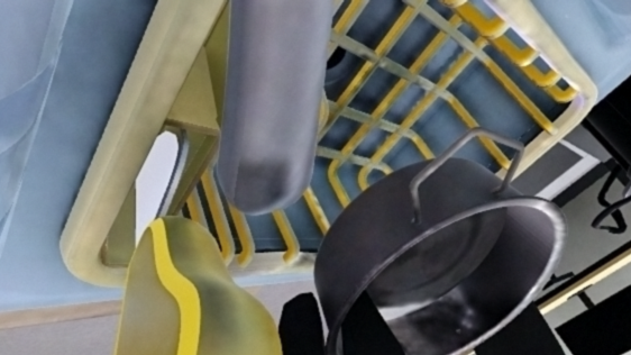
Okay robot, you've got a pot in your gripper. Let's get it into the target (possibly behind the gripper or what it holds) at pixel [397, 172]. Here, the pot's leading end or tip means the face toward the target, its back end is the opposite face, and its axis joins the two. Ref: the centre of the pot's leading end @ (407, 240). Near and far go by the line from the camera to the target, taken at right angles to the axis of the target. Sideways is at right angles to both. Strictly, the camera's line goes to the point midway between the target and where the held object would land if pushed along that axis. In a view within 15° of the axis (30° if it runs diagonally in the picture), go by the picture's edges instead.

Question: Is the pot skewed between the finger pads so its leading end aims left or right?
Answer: Left
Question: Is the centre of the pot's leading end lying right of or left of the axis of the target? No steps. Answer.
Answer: Left
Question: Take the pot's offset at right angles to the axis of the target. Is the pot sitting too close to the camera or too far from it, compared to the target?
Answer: Too far
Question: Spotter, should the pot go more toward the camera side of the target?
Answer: Yes
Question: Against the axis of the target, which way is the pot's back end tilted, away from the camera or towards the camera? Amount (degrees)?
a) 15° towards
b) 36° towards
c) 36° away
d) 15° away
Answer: a
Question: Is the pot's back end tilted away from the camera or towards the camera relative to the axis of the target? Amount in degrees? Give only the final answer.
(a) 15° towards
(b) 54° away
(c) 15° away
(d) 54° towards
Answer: a
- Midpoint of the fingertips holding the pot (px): (326, 301)
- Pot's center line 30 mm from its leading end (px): (446, 295)
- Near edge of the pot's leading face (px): (365, 184)
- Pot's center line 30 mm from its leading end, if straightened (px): (447, 302)
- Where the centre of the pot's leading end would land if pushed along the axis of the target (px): (389, 210)
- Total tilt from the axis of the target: 16°
